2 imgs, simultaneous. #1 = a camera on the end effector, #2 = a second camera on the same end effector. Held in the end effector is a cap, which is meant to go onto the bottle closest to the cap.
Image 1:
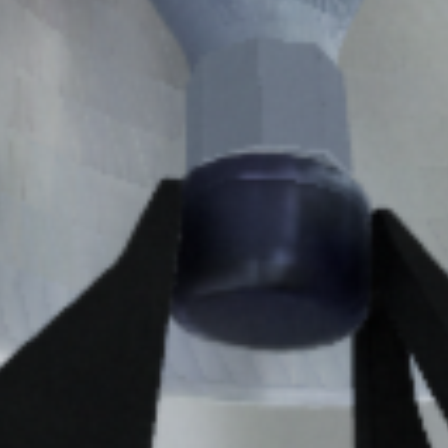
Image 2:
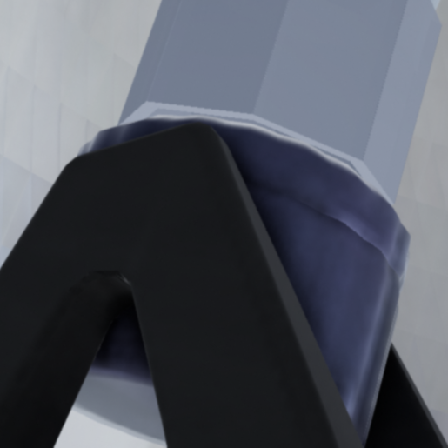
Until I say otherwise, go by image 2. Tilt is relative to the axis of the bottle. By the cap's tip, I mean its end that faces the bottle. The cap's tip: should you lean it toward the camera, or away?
toward
